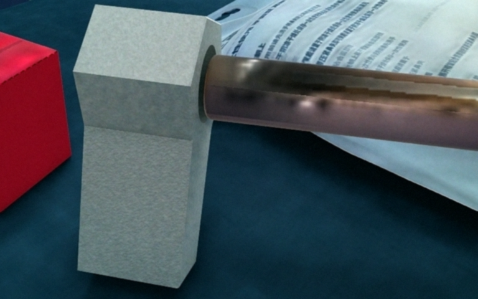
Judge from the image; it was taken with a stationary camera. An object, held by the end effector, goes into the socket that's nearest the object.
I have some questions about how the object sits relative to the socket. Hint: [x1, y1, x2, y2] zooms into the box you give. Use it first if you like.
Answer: [150, 0, 430, 280]
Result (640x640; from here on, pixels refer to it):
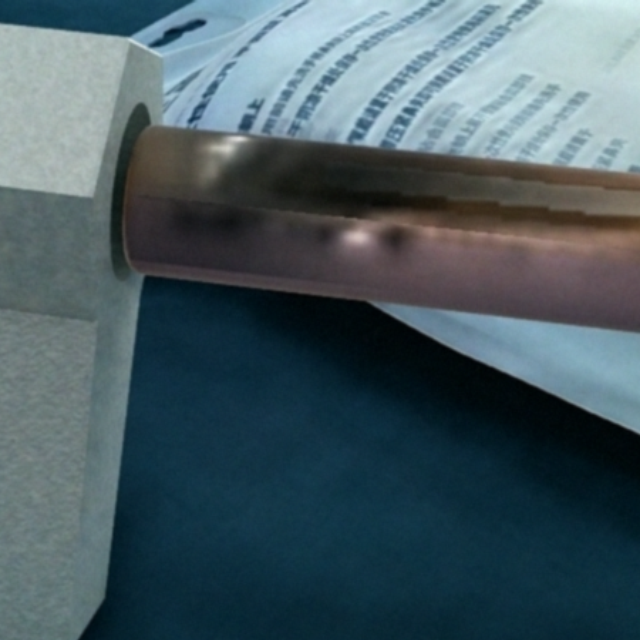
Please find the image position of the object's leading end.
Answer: (137, 198)
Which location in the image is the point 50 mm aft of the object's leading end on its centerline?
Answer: (451, 233)
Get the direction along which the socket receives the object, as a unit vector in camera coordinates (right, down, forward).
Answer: [-0.98, -0.14, 0.13]
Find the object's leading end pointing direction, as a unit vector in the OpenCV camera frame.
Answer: [-0.98, -0.12, 0.13]
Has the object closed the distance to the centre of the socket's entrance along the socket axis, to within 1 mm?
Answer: Yes
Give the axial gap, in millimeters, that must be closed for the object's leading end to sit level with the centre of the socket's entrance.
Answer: 0.4 mm
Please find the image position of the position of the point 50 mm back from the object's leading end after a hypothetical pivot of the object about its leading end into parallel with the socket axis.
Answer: (450, 238)
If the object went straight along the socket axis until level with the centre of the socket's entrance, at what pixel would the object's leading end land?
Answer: (135, 198)
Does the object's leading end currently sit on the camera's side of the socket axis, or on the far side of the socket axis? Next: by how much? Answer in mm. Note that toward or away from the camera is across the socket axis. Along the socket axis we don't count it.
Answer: Far side, 2.4 mm
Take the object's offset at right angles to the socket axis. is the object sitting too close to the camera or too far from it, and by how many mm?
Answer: too far from the camera, 2.4 mm
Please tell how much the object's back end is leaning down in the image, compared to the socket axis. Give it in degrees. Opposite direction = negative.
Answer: -1
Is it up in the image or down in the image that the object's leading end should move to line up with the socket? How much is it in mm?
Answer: Up, 0.7 mm
